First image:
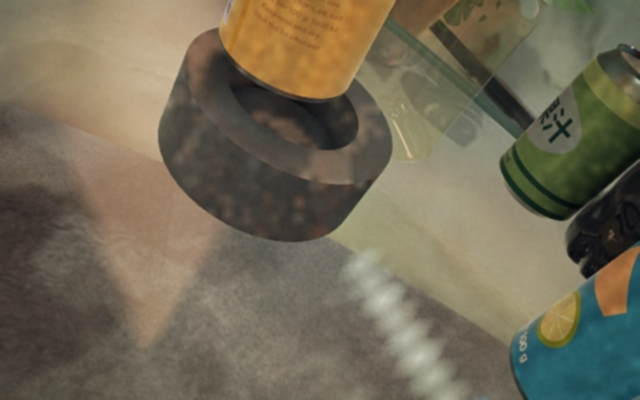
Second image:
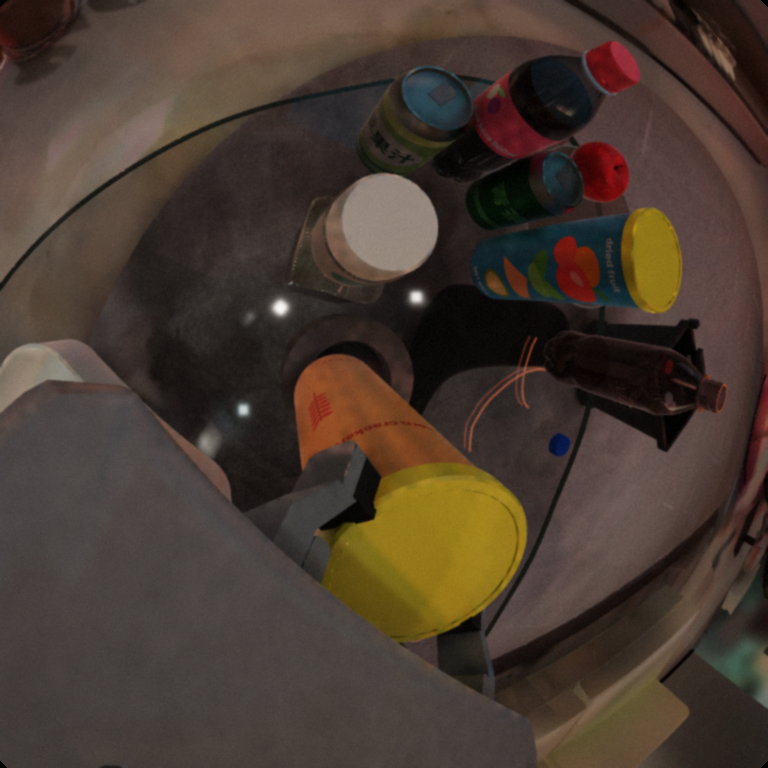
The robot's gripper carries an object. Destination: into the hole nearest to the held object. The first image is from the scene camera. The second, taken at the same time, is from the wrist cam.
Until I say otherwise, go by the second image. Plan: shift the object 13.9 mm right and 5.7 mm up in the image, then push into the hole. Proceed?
No. Tilt the object's back end 3° right, pivoting on its leading end. Then make that move, and push it straight in.
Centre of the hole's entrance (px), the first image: [295, 97]
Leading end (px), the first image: [285, 57]
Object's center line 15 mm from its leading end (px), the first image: [296, 31]
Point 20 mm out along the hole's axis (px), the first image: [313, 66]
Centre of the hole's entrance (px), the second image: [350, 384]
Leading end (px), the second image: [337, 395]
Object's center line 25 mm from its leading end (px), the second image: [341, 405]
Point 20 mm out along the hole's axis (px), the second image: [356, 389]
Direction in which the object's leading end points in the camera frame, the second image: [-0.26, -0.25, 0.93]
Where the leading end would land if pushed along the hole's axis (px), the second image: [334, 392]
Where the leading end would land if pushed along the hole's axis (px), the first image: [274, 78]
